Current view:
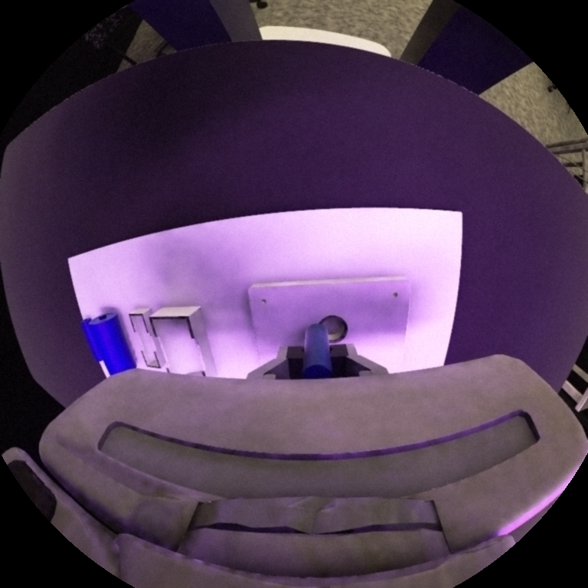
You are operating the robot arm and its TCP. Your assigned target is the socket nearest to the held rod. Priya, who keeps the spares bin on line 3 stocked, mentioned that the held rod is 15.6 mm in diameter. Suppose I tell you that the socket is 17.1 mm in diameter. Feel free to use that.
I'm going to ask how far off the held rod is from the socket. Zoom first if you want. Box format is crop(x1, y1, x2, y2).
crop(250, 310, 350, 410)
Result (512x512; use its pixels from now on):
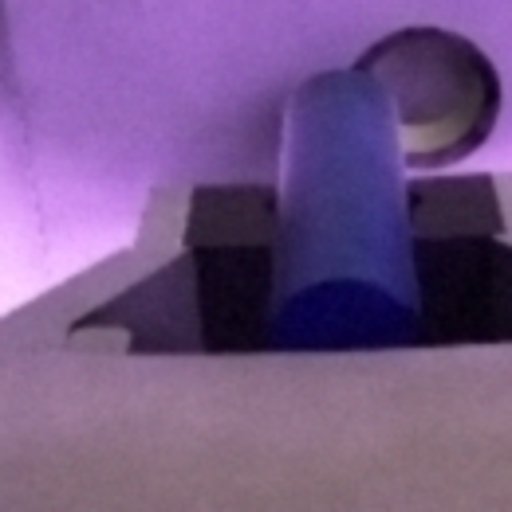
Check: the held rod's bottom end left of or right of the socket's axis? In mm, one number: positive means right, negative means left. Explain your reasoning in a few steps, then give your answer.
Leading end at (341, 118), socket at (421, 100)
Gap along the axis ≈ 0.5 mm
Pushed straight in, it lands at (341, 116)
Its miss has a component of 80.9 px left
Scale that way ≈ 7.36 px/mm
Offset = 80.9 / 7.36 = 11.0 mm
So: -11.0
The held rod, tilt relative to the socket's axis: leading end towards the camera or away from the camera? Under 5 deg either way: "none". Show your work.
If it were straight, the held rod would be seen about 28° from end-on
It's seen about 28° from end-on
Its back end leans 28 - 28 = 0°
So: none
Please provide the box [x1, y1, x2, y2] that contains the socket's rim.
[358, 43, 483, 154]
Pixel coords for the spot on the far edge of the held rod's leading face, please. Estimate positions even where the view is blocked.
(346, 167)
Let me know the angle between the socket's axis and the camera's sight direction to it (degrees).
27
